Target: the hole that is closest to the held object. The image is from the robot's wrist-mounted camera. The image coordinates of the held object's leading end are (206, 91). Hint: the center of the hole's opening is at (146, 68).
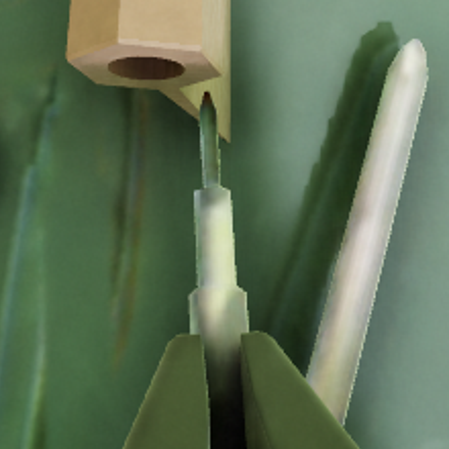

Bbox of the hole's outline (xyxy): [106, 56, 184, 80]
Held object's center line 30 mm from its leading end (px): (220, 362)
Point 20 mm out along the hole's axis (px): (137, 250)
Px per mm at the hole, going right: 8.6
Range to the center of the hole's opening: 11.2 cm
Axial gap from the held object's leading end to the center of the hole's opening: 0 mm
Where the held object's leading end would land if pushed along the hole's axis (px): (207, 88)
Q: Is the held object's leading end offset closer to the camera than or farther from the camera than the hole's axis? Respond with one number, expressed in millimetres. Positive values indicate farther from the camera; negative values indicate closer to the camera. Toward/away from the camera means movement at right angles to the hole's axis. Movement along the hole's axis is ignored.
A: 7
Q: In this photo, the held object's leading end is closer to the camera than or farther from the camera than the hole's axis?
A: Farther
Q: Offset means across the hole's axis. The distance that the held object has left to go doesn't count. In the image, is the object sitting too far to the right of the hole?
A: Yes
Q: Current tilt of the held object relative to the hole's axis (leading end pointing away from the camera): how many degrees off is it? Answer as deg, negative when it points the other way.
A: 1.6
